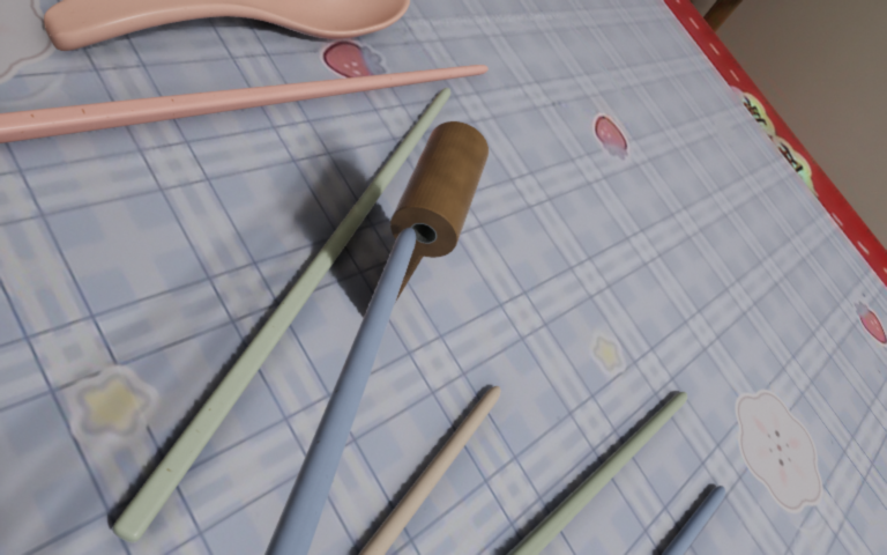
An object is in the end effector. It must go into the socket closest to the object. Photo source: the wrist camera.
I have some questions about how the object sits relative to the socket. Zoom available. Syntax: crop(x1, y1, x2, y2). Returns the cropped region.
crop(350, 150, 500, 300)
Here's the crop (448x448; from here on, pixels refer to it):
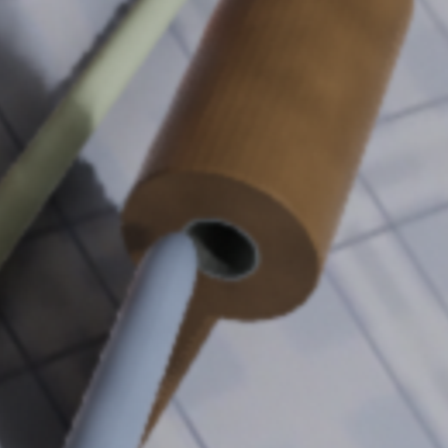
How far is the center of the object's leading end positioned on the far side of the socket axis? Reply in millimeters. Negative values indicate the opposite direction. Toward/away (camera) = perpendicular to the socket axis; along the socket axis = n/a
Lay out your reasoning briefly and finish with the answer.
Leading end at (180, 237), socket at (219, 249)
Gap along the axis ≈ 2.0 mm
Pushed straight in, it lands at (187, 222)
Its miss has a component of 12.1 px to the near side
Scale that way ≈ 7.1 px/mm
Offset = 12.1 / 7.1 = 1.7 mm
So: -1.7
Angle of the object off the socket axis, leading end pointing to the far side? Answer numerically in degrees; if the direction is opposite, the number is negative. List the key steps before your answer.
Leading end at (180, 237)
20 mm back along its center line: (131, 367)
If it were straight, that would be at (110, 400)
The difference has a component of 32.7 px to the near side
At about 6.98 px/mm, that's 32.7 / 6.98 = 4.7 mm
Its rear end leans asin(4.7 / 20) = 14° that way, so its leading end points to the far side
So: 14
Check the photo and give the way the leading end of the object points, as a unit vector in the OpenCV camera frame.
[0.16, -0.60, 0.78]
